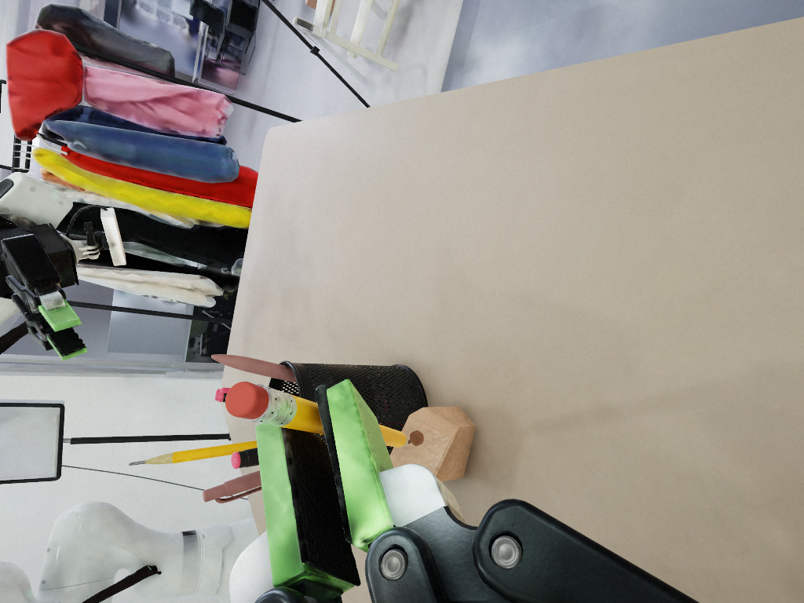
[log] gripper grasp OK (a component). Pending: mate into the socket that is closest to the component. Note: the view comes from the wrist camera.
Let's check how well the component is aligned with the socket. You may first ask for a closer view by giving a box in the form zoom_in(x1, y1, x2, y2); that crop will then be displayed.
zoom_in(360, 380, 460, 480)
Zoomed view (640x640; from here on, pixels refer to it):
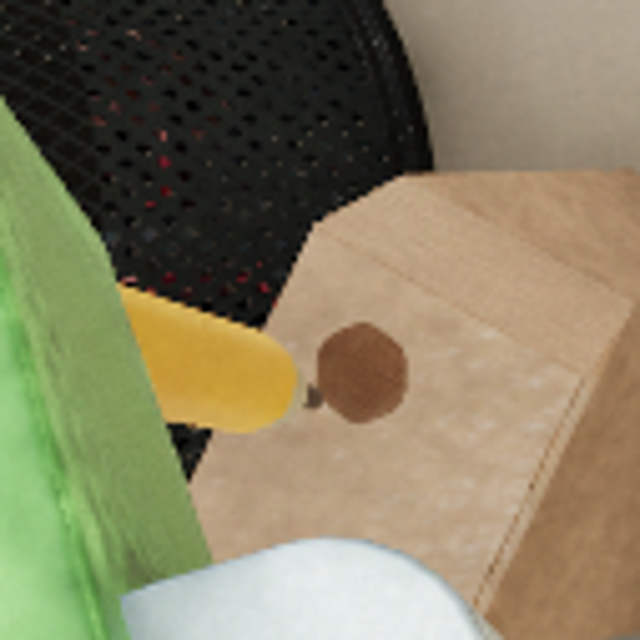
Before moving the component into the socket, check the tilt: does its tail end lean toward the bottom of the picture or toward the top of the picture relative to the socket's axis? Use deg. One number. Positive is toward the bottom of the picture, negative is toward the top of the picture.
-12
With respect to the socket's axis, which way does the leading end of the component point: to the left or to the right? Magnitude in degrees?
0°
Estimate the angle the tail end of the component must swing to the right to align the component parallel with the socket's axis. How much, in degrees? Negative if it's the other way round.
0
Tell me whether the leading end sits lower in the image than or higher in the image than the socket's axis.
Lower
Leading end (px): (315, 398)
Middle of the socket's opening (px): (361, 373)
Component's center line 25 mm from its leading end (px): (249, 381)
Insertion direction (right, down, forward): [0.22, 0.14, 0.96]
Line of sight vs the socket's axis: 14°
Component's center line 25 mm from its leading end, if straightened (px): (246, 458)
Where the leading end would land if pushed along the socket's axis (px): (322, 392)
